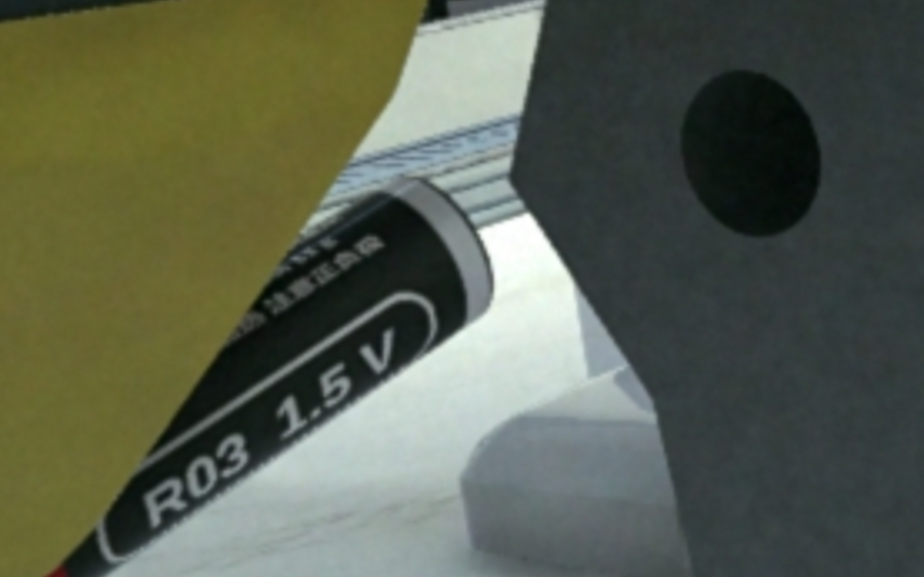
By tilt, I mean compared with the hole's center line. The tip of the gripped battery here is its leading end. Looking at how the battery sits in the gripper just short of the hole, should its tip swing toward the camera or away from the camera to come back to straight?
Its tip should swing 11.6° away from the camera.
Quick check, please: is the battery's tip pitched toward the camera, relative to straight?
Yes
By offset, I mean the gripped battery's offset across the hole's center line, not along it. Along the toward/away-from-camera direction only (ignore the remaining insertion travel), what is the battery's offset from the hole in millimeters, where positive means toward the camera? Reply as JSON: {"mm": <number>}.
{"mm": -3}
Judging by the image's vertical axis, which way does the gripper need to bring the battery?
Down
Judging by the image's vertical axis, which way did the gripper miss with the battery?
Up
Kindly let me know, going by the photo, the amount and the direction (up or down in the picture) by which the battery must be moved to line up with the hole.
Down, 1 mm
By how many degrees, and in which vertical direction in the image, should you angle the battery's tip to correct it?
12.7° down
